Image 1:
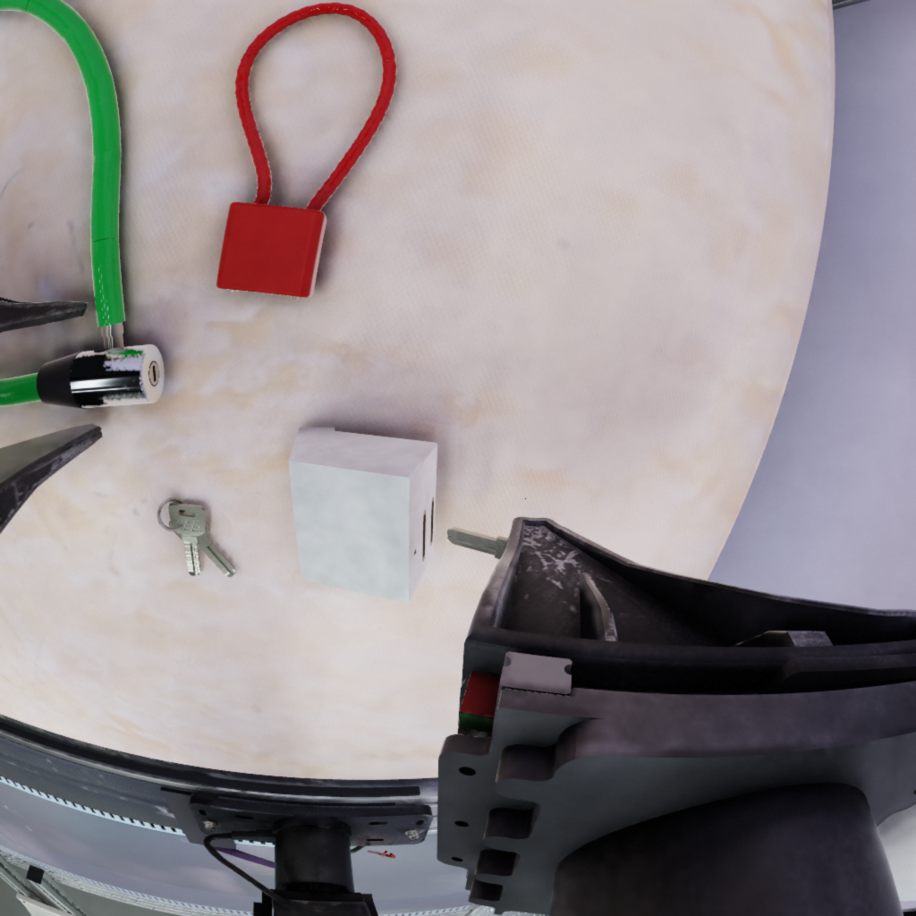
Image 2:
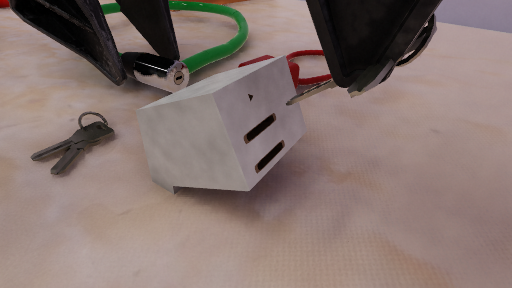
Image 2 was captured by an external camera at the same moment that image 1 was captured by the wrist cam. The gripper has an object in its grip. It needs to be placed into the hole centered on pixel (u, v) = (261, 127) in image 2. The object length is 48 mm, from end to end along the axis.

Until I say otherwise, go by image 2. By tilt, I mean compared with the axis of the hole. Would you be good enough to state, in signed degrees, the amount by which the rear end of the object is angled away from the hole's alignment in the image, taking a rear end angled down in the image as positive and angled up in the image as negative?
-13°
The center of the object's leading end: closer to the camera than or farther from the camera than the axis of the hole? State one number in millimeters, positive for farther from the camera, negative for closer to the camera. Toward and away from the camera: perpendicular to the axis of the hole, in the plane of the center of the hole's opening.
+4
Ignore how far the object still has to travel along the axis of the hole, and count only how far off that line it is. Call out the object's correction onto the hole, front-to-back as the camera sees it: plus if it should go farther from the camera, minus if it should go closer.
-4 mm
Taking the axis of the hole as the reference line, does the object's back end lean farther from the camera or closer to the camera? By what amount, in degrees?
closer, 4°
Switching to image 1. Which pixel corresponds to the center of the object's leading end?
[447, 533]
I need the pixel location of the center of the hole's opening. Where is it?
[424, 536]
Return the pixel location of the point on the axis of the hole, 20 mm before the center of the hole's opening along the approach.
[477, 544]
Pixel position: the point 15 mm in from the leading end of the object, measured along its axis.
[487, 544]
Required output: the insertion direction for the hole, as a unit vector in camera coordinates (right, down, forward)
[-0.98, -0.12, 0.18]
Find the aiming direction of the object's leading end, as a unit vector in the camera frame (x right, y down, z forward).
[-0.90, -0.18, 0.39]
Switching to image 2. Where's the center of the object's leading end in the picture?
[287, 103]
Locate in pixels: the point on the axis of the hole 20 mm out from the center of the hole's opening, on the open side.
[311, 122]
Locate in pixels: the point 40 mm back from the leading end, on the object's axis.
[409, 48]
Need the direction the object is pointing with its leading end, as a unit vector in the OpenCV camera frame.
[-0.70, 0.25, 0.67]
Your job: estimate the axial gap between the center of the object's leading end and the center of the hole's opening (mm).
10 mm
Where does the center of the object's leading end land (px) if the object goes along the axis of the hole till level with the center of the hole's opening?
[264, 106]
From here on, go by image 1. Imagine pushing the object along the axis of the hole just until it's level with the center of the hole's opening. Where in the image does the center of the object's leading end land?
[420, 529]
